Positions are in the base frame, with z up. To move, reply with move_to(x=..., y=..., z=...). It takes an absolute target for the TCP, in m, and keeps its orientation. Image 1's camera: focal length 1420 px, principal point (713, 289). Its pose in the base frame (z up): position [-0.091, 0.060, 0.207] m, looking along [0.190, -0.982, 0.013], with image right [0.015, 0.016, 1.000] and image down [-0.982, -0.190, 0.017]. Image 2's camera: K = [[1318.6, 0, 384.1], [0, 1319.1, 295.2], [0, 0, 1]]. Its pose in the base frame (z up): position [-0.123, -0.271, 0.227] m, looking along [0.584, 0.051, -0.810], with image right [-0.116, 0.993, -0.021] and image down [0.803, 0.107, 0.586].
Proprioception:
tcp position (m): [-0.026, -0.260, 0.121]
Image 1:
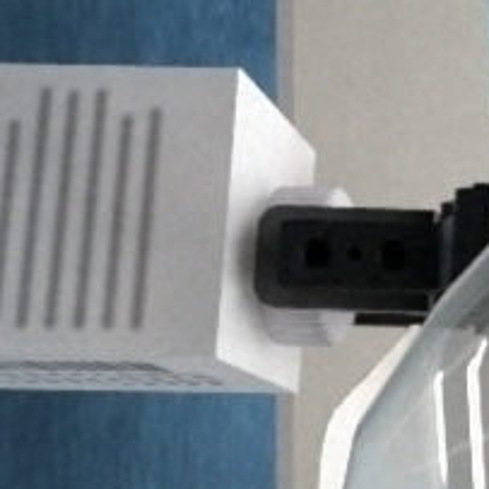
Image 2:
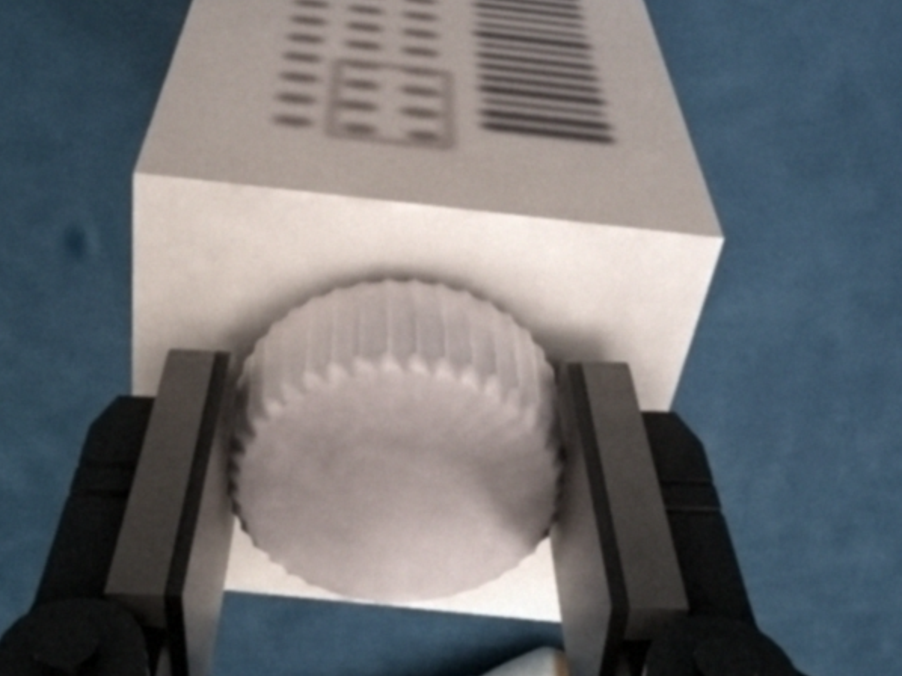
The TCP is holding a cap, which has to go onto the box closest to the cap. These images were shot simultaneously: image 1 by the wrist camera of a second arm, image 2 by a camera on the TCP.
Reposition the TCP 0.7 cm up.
move_to(x=-0.026, y=-0.260, z=0.128)
